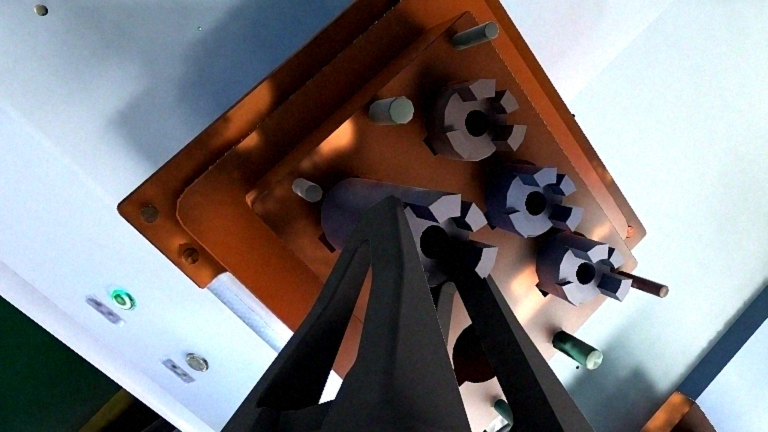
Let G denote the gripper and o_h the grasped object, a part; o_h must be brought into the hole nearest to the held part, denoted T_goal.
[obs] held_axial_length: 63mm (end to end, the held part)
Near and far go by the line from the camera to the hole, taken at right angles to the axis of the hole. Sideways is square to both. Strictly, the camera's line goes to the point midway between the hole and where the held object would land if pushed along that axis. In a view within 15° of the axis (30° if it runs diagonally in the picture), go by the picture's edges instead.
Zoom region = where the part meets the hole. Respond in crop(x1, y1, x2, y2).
crop(220, 50, 500, 330)
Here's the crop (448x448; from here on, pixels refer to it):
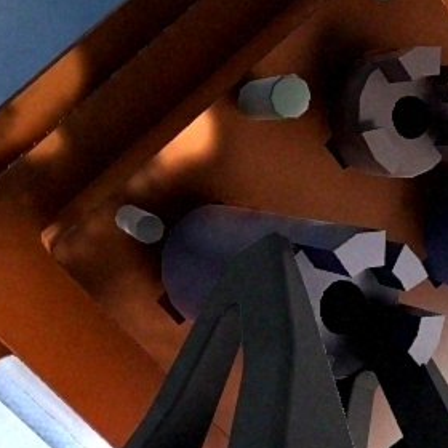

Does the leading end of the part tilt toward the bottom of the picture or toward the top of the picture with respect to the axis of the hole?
down

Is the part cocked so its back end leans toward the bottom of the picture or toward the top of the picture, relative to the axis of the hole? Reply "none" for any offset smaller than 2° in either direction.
up

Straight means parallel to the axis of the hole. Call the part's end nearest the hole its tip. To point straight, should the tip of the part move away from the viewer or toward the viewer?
away

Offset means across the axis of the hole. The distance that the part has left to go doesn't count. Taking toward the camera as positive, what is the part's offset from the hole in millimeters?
2.6 mm

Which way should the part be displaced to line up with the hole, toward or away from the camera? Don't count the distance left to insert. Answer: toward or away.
away
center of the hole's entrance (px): (218, 266)
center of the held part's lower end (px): (215, 265)
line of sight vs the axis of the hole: 18°
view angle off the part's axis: 27°
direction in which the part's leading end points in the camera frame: [-0.49, -0.14, 0.86]
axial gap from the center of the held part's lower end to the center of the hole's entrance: 0.0052 m
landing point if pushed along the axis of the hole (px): (209, 261)
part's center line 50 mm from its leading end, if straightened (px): (291, 307)
